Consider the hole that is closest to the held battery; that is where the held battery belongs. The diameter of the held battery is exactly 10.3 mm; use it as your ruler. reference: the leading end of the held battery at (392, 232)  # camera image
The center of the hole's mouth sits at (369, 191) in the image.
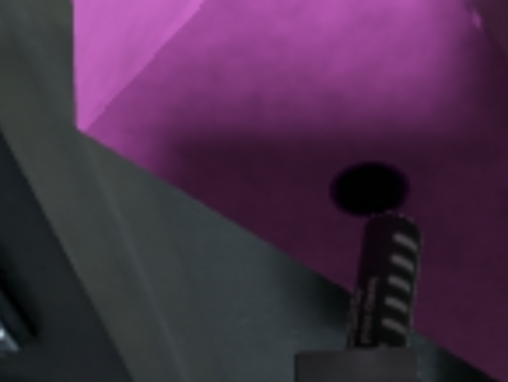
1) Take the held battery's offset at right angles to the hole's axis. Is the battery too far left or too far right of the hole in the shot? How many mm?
Right, 3.6 mm
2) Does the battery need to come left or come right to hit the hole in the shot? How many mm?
Left, 3.6 mm
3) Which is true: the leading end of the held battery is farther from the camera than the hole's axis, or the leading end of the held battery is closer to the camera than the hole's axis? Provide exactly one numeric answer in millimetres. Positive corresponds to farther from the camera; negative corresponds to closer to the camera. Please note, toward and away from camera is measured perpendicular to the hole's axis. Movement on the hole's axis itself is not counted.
-9.5
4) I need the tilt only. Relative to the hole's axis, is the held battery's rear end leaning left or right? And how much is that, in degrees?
Left, 10°
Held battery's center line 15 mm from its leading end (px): (380, 318)
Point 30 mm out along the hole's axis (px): (377, 352)
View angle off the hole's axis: 54°
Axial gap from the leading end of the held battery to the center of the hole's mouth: 14.2 mm
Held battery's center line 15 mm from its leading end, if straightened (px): (396, 320)
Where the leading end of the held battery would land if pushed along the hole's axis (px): (388, 150)
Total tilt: 10°
